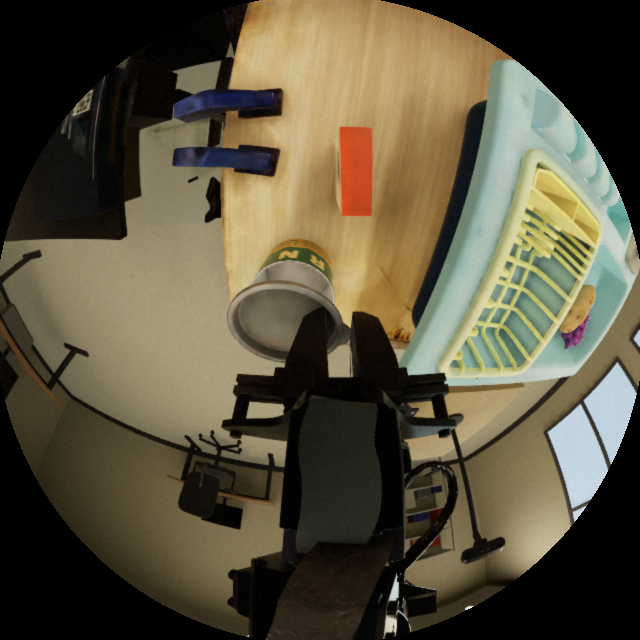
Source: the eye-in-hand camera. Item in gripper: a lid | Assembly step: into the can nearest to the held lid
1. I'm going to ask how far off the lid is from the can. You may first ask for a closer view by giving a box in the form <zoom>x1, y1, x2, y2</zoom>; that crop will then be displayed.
<zoom>190, 190, 420, 420</zoom>
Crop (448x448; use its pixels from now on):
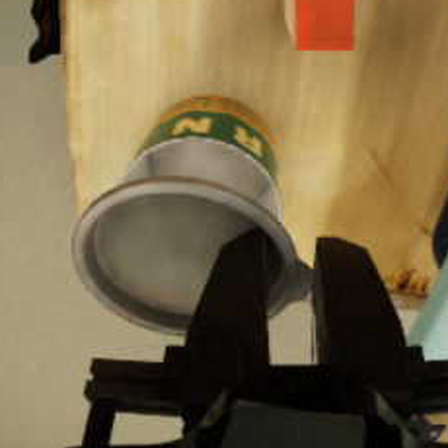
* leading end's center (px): (186, 253)
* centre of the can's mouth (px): (197, 214)
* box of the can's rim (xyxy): [120, 140, 278, 275]
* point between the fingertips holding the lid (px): (289, 256)
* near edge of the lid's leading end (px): (204, 178)
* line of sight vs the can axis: 34 degrees
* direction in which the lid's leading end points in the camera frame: [0.03, -0.72, 0.69]
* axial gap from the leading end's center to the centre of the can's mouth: 0.037 m
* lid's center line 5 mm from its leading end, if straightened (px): (184, 264)
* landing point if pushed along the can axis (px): (201, 191)
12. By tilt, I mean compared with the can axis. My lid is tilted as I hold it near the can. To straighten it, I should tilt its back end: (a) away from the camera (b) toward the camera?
b
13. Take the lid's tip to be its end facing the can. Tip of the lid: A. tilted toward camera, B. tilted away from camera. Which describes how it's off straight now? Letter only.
A
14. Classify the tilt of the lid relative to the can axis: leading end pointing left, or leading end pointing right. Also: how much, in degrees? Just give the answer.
2 degrees left
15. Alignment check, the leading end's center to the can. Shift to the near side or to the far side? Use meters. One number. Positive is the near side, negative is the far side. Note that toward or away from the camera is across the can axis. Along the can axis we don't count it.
-0.010
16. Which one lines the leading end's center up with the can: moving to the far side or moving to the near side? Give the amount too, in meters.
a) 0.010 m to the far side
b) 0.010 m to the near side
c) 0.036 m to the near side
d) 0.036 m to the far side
a
